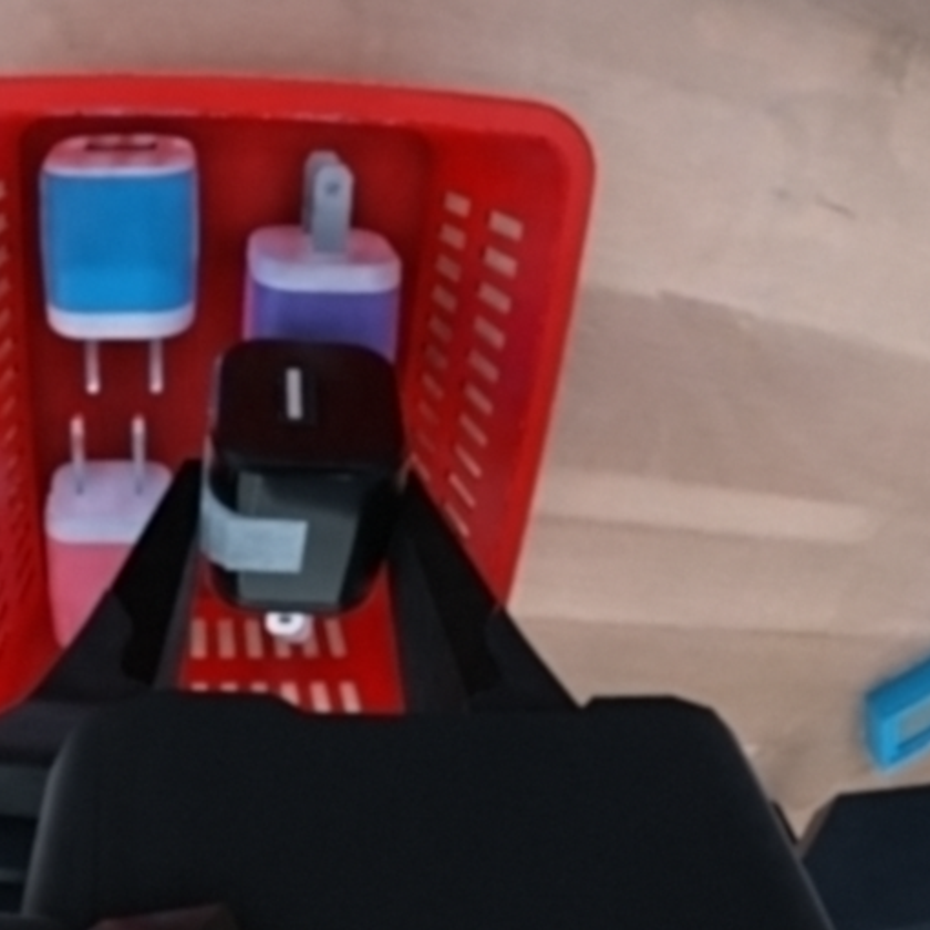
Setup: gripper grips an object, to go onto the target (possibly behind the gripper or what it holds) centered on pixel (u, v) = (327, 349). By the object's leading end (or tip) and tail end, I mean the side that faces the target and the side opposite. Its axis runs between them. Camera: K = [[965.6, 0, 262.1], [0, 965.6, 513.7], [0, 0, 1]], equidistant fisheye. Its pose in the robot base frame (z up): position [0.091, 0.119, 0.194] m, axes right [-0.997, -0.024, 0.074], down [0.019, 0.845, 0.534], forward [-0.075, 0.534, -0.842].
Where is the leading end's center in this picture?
(297,414)
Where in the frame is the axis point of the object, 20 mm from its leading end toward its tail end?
(300,495)
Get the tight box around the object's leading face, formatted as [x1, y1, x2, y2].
[227, 330, 377, 487]
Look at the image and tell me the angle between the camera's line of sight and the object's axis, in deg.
42.5
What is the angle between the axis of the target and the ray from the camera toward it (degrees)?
24.0
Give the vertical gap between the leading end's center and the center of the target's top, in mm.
6.5
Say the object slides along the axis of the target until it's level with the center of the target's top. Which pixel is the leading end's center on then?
(293,399)
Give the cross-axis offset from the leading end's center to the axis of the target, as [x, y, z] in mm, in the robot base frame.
[-5.9, -10.1, 0.0]
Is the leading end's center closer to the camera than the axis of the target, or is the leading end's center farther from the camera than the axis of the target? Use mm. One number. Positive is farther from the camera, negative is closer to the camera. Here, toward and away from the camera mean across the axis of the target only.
7.9
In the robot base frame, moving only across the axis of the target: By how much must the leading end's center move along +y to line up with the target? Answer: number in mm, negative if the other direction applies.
-10.1
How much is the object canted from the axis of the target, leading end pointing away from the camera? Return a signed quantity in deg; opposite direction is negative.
-14.3
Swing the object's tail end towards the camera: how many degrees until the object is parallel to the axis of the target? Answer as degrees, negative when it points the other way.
14.3
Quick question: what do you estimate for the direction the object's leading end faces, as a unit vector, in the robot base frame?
[-0.07, -0.28, -0.96]
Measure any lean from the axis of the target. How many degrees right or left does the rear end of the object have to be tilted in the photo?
8.5° right.
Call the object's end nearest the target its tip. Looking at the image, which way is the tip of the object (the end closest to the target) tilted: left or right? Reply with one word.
right
